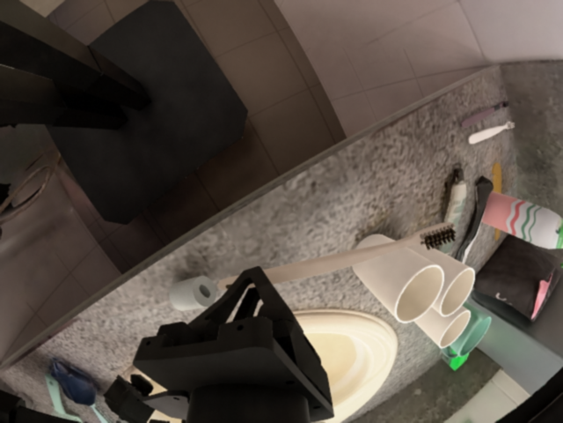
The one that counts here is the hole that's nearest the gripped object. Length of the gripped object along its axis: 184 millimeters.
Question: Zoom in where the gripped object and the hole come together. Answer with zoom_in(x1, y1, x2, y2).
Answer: zoom_in(190, 240, 290, 340)
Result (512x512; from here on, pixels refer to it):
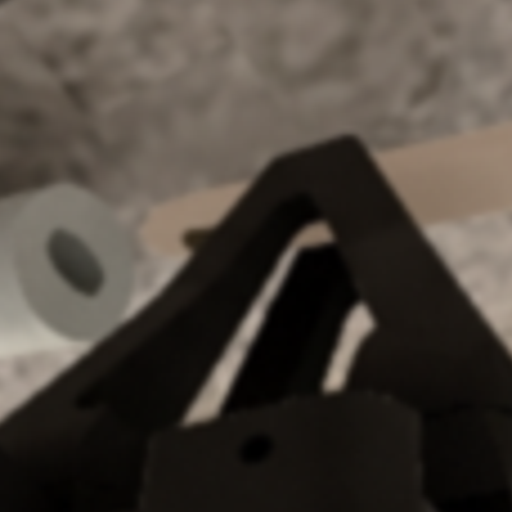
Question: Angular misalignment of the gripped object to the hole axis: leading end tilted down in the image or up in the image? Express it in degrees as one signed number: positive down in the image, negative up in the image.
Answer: -4
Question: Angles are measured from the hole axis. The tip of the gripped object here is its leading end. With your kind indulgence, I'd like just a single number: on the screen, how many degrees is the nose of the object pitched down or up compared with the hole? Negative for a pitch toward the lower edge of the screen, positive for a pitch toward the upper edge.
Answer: +4°
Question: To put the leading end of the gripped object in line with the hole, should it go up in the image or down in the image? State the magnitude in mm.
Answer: down, 1.6 mm
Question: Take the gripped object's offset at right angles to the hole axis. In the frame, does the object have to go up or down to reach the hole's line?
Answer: It has to go down in the frame.
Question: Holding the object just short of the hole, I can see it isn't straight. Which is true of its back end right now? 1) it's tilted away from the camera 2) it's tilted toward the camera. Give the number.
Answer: 1
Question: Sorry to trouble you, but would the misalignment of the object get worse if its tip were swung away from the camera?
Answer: No
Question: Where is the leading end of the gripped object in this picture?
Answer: (148, 235)
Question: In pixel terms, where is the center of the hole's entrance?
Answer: (76, 262)
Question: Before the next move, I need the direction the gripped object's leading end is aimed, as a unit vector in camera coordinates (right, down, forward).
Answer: [-0.92, 0.28, 0.28]
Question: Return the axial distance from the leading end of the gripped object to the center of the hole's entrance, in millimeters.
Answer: 19.1 mm
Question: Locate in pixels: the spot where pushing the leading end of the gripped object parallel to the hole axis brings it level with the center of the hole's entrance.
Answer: (71, 254)
